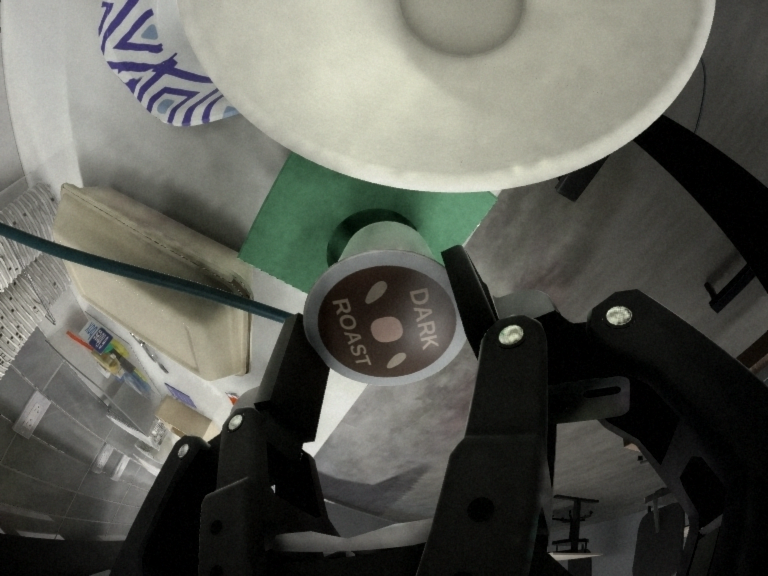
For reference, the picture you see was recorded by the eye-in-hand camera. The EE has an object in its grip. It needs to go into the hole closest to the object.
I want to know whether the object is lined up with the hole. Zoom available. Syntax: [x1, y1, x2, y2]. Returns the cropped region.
[320, 170, 520, 370]
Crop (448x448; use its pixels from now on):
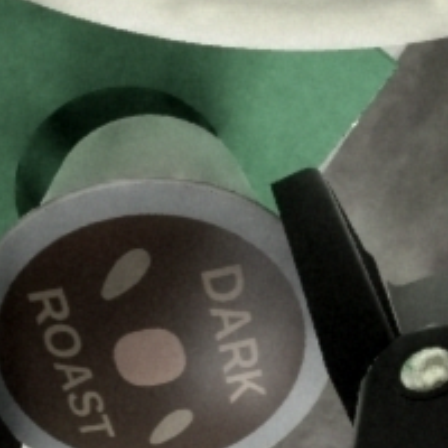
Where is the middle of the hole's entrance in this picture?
(123, 191)
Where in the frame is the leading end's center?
(149, 208)
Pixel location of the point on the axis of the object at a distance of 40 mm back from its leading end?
(148, 335)
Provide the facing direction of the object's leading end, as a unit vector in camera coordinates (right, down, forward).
[0.01, -0.51, 0.86]
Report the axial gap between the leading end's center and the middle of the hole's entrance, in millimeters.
8.3 mm
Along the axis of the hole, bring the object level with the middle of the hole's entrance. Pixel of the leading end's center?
(145, 190)
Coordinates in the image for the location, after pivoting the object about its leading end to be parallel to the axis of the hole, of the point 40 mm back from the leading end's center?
(179, 332)
